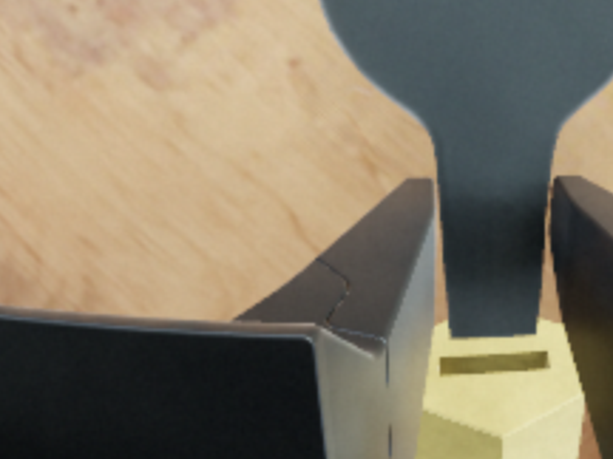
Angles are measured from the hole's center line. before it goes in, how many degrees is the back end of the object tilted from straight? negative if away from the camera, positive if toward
-4.6°
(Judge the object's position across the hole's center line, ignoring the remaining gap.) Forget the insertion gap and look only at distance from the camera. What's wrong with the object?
Too close to the camera.
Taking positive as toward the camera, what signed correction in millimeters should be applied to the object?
-4.7 mm
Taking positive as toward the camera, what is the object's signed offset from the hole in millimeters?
+4.7 mm
